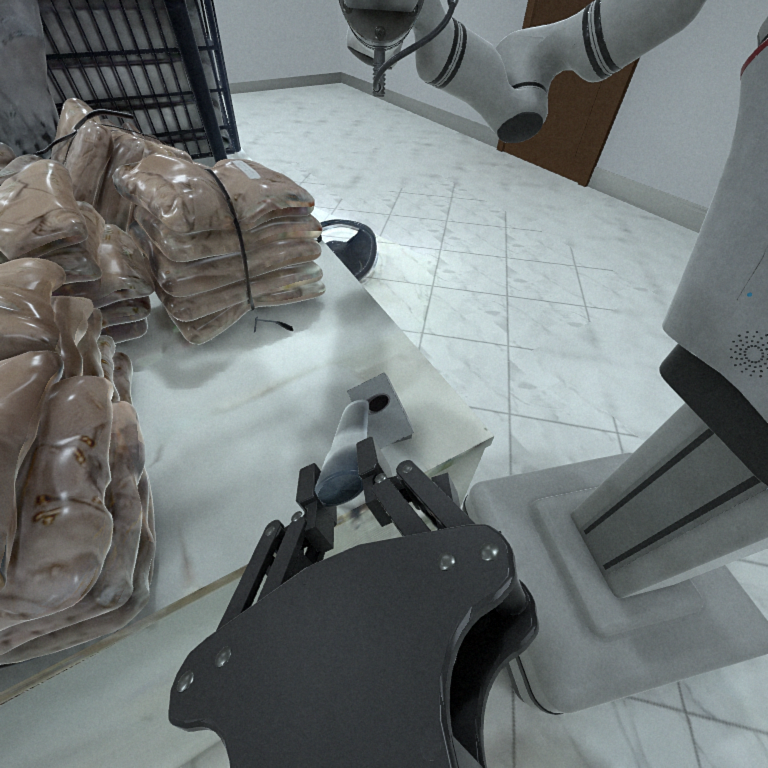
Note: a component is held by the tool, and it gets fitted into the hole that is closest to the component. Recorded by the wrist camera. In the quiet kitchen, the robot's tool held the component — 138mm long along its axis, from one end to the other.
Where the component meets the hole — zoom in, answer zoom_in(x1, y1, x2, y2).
zoom_in(320, 370, 430, 480)
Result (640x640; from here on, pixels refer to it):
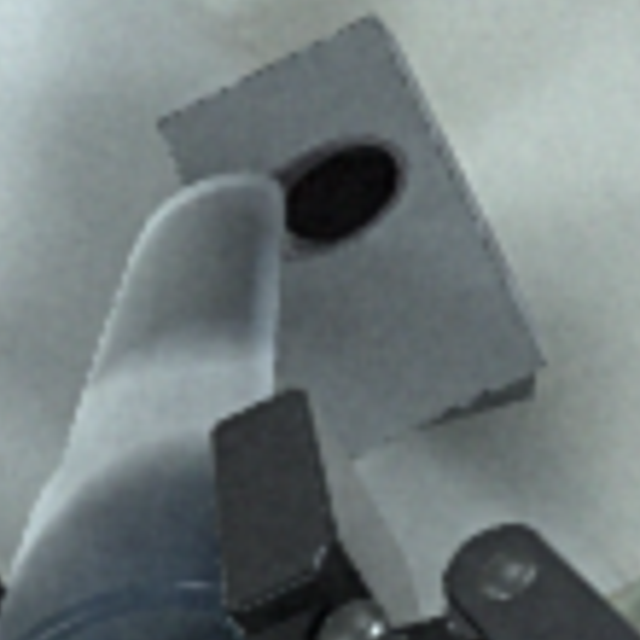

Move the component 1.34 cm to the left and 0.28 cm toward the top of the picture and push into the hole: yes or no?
No. That move goes the wrong way. Swing the component's back end 5° to the left and 11° toward the top of the picture, pivoting on its leading end. Move the component 1.34 cm to the right and 0.28 cm toward the top of the picture. Then push it straight in.
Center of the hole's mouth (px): [325, 198]
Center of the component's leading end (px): [211, 222]
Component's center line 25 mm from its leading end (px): [200, 270]

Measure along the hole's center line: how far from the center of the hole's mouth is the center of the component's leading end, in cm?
Unclear from nearly end-on: roughly 0.00 to 2.10 cm. A look from the side would help.
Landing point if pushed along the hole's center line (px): [225, 218]
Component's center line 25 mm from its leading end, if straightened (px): [180, 229]
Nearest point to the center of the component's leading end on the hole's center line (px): [315, 200]
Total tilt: 12°
